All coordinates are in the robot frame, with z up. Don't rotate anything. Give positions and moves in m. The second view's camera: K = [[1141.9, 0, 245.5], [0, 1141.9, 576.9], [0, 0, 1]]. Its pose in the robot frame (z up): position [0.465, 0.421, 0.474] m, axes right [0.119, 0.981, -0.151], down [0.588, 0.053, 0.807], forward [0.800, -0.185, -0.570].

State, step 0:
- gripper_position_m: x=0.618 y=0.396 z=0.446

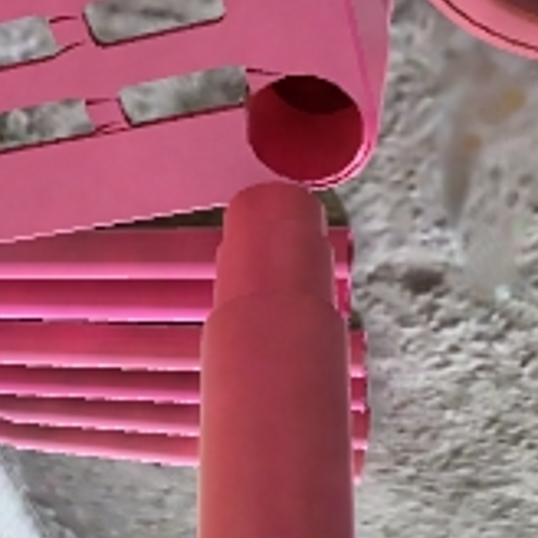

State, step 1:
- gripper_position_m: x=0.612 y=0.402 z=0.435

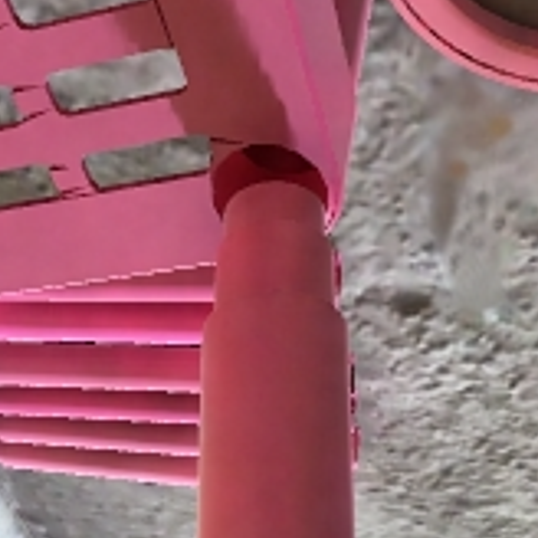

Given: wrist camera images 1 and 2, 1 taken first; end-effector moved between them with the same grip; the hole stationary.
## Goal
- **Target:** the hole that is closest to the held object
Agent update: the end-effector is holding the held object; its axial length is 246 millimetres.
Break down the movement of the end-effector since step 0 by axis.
x=-0.006 y=0.006 z=-0.011

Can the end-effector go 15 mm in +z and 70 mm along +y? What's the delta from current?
x=0.000 y=0.070 z=0.015
